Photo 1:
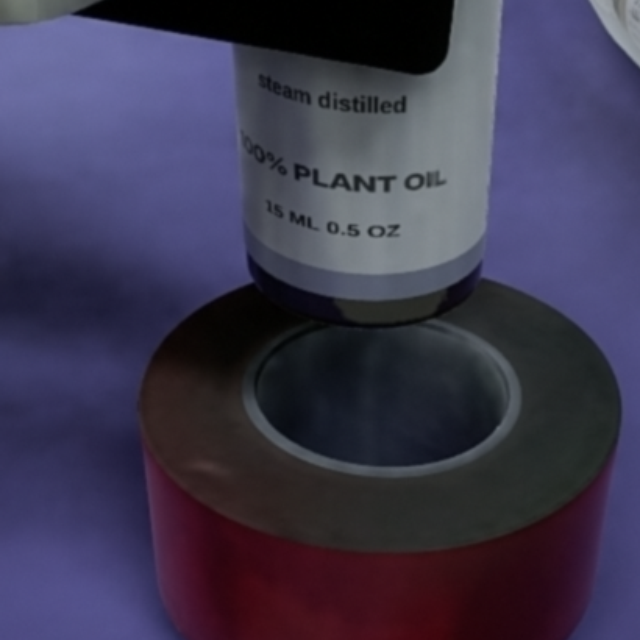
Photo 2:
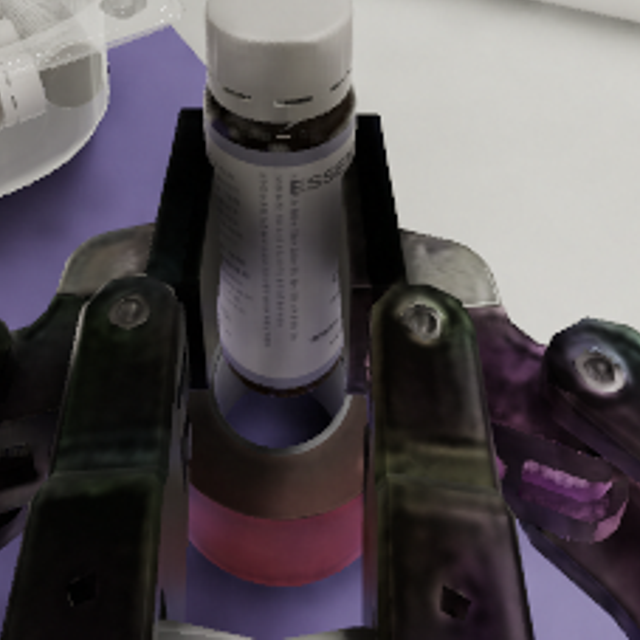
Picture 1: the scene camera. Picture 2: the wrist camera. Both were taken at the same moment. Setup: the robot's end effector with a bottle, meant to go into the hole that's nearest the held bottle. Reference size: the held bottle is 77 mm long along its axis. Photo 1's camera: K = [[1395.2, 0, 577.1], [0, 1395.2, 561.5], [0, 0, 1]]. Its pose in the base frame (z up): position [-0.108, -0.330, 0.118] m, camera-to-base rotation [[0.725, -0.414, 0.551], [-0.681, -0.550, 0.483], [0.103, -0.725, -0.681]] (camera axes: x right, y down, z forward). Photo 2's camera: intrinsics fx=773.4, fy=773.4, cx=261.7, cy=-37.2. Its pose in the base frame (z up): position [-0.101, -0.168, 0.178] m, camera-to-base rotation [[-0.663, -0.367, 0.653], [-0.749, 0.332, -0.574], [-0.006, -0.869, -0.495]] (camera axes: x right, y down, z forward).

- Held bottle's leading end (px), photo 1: (365, 271)
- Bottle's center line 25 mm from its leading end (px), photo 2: (281, 251)
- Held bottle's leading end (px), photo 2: (282, 341)
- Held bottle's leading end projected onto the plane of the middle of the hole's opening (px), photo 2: (281, 386)
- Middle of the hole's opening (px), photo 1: (382, 388)
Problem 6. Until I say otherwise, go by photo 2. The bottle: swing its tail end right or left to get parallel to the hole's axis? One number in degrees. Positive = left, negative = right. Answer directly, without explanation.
-1
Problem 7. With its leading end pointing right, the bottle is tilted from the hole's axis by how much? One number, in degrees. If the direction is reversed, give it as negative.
1
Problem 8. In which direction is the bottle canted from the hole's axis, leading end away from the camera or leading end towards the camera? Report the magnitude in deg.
0°
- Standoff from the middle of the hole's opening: 14.5 mm
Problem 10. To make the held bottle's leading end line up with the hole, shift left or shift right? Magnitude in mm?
0.2 mm left
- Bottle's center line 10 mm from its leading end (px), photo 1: (366, 180)
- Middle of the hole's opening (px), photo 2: (280, 378)
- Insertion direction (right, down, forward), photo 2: [0.01, 0.87, 0.49]
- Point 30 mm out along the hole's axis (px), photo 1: (384, 127)
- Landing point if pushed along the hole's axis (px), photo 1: (365, 388)
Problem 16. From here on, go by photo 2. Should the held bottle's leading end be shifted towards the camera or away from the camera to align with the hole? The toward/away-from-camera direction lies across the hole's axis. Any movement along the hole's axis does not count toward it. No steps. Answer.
Away
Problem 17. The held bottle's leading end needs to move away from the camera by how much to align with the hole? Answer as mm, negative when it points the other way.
1.7
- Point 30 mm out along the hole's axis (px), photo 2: (281, 279)
